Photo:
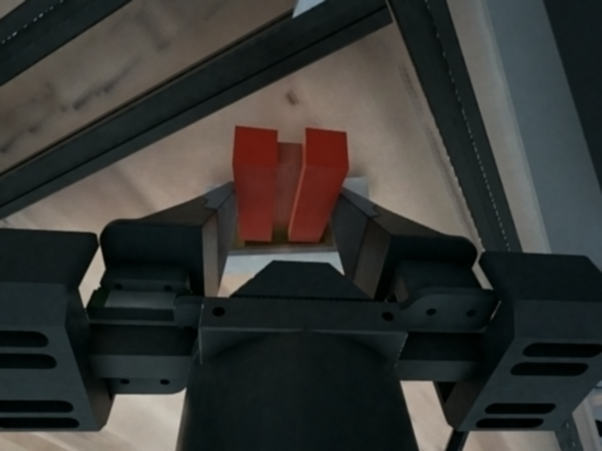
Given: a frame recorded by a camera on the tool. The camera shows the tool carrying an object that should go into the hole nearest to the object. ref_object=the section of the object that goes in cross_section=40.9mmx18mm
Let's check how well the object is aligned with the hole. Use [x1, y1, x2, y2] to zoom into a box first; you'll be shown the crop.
[180, 80, 360, 260]
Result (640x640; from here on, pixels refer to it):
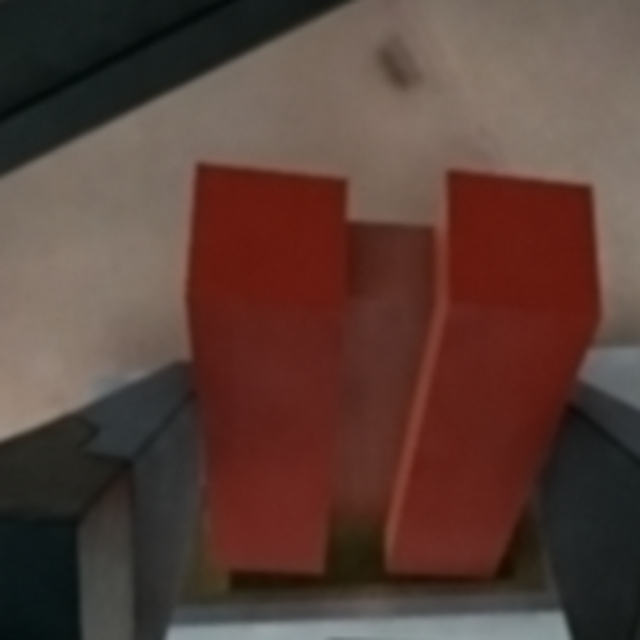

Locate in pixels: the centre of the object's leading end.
(354, 519)

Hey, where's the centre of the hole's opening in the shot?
(357, 516)

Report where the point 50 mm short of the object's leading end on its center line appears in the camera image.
(385, 323)

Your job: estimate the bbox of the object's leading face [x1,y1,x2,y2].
[213, 459, 491, 581]

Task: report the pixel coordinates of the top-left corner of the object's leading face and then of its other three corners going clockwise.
(220, 459), (488, 472), (491, 581), (213, 569)

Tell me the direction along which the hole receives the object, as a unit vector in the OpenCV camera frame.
[0.08, 0.47, 0.88]

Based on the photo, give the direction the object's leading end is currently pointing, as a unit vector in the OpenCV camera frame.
[-0.11, 0.46, 0.88]

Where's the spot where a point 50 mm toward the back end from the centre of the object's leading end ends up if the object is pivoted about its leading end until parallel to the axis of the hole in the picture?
(300, 320)

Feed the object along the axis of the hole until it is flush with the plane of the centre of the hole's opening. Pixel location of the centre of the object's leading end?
(357, 530)

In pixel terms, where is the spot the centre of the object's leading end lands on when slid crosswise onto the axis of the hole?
(354, 505)

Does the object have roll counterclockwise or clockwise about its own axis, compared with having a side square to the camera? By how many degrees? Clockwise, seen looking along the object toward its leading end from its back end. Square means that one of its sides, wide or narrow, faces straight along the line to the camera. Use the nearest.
counterclockwise, 7 degrees

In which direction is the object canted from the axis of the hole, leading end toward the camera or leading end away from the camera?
away

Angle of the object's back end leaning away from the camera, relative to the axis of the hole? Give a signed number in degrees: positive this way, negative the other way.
-3

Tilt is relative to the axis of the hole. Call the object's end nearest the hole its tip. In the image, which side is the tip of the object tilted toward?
Left
